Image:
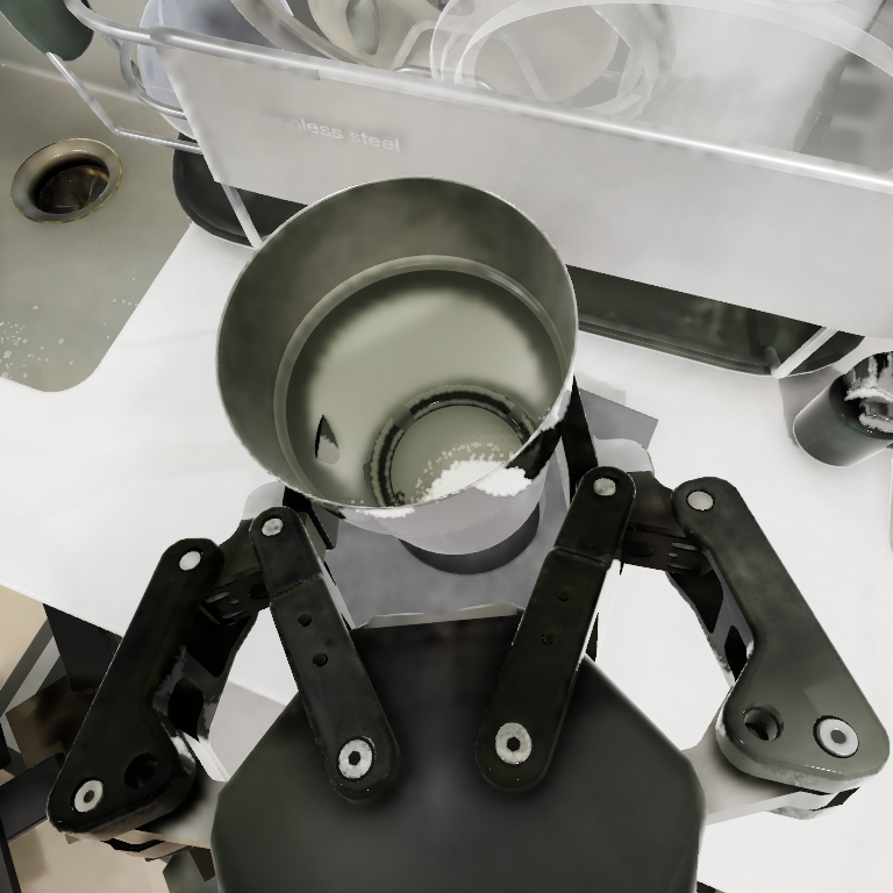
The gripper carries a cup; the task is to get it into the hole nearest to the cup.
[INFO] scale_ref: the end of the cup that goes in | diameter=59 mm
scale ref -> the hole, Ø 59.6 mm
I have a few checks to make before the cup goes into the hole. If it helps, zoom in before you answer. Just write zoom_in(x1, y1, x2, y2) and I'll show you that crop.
zoom_in(220, 120, 670, 570)
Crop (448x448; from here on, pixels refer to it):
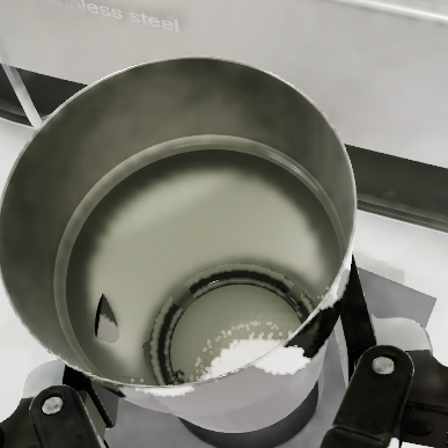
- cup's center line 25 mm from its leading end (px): x=226, y=325
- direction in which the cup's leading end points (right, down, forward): [0.15, 0.30, 0.94]
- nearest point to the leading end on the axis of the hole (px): x=245, y=346
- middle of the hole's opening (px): x=244, y=373
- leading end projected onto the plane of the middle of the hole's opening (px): x=238, y=375
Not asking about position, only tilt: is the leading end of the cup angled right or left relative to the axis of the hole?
right
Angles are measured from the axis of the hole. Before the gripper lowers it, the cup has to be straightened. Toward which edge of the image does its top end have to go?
Right
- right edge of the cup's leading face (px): x=318, y=345
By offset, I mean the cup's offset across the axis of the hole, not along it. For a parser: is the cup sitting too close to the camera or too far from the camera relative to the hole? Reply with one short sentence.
It is too close to the camera.
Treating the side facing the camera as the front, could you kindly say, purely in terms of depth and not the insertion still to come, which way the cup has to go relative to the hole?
Toward the back
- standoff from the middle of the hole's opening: 29.8 mm
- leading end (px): x=237, y=348
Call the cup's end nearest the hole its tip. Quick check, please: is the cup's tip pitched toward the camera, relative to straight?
No
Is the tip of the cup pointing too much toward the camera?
No
